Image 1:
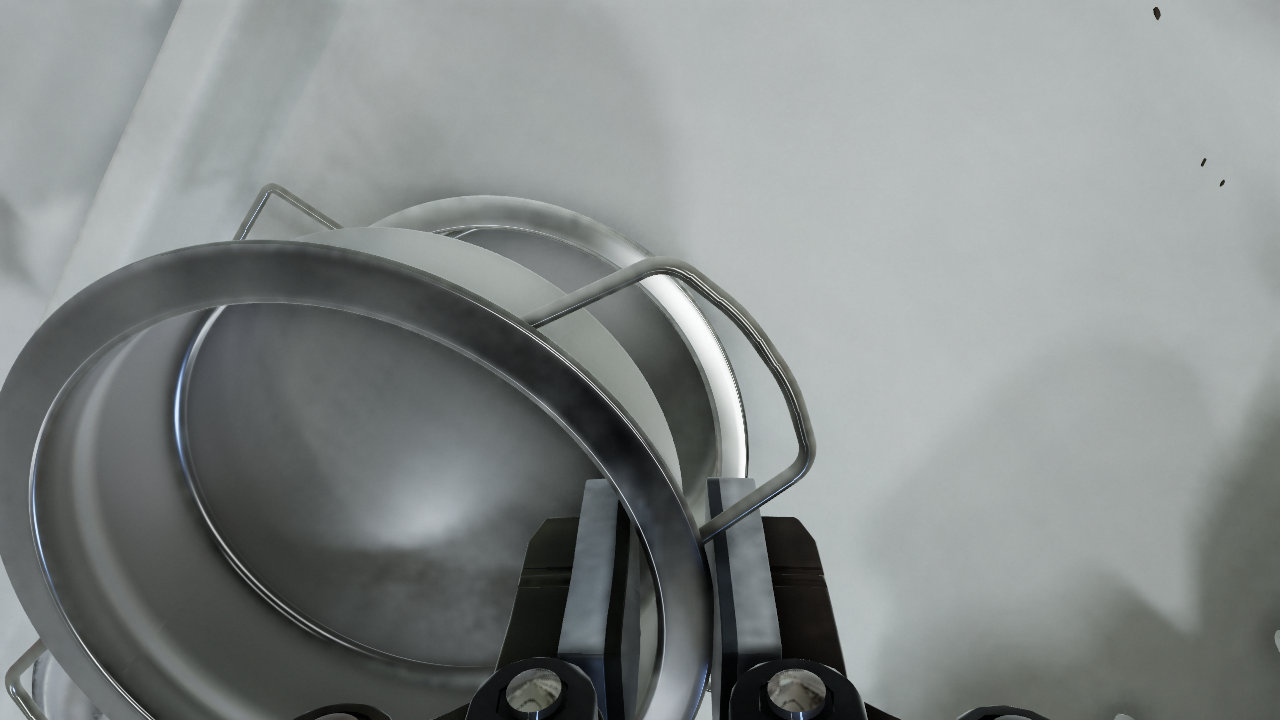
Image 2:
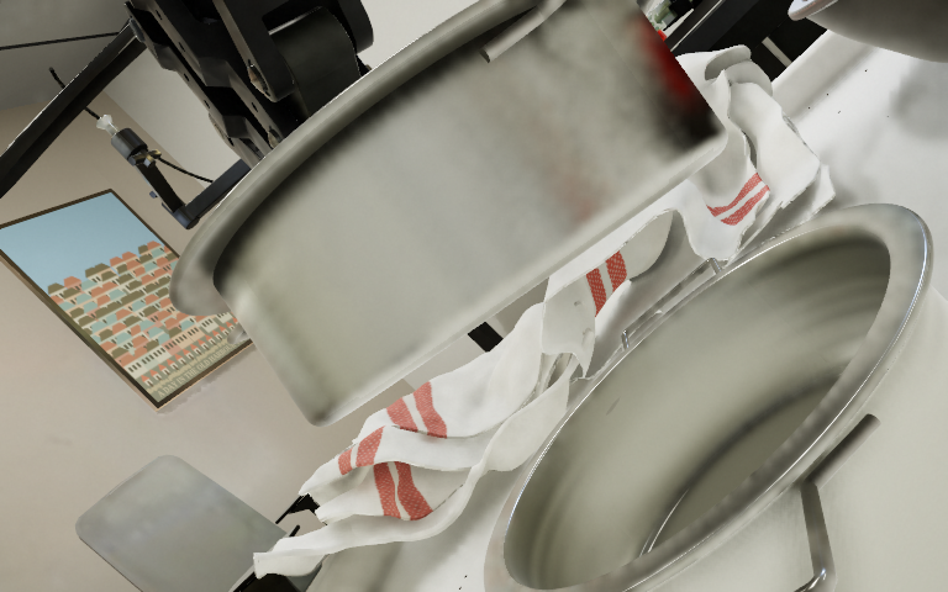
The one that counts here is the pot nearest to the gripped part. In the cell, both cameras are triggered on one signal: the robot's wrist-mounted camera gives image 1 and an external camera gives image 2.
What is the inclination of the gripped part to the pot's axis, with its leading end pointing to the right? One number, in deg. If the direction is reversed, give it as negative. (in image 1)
0

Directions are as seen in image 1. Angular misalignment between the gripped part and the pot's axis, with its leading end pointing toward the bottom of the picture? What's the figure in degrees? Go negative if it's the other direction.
-11

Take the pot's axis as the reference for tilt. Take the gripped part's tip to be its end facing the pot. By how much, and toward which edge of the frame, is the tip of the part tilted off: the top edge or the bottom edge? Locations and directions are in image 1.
11° toward the top edge

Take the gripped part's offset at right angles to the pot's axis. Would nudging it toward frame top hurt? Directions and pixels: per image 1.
Yes

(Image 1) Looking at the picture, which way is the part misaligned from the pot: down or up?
Up
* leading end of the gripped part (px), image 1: (421, 477)
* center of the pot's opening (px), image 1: (497, 449)
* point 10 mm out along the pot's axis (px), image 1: (480, 467)
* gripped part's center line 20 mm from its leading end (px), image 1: (370, 554)
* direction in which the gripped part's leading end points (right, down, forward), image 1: [0.14, -0.43, 0.89]
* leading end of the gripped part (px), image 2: (521, 290)
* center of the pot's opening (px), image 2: (670, 392)
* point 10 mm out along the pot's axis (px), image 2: (632, 354)
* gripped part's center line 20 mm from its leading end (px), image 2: (456, 198)
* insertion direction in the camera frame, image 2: [0.71, 0.70, 0.04]
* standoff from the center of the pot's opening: 33.0 mm
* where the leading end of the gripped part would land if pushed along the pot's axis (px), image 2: (651, 420)
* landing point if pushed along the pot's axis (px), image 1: (485, 414)

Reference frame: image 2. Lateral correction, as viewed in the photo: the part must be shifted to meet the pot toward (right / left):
Right

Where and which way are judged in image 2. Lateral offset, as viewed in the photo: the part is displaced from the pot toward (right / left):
Left
